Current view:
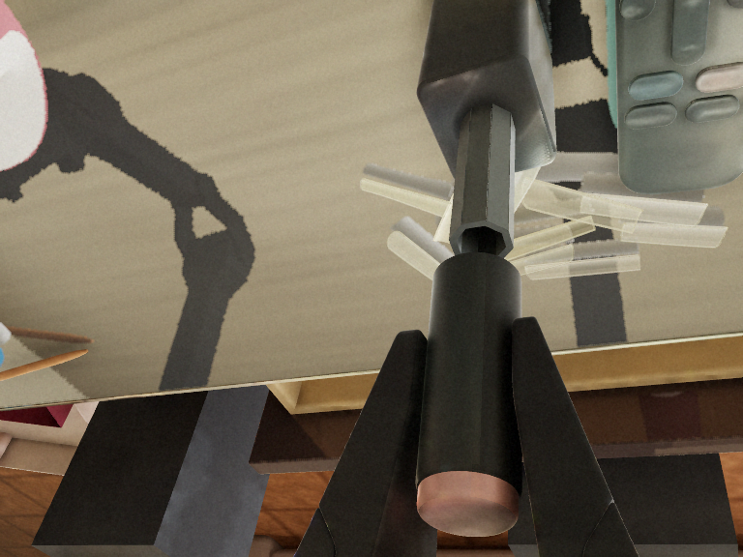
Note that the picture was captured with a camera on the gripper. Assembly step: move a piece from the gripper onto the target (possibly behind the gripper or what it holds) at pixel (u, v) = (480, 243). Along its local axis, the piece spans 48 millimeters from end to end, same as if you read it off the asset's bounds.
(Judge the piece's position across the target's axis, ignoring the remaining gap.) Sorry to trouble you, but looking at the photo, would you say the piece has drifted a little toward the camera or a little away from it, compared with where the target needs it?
away
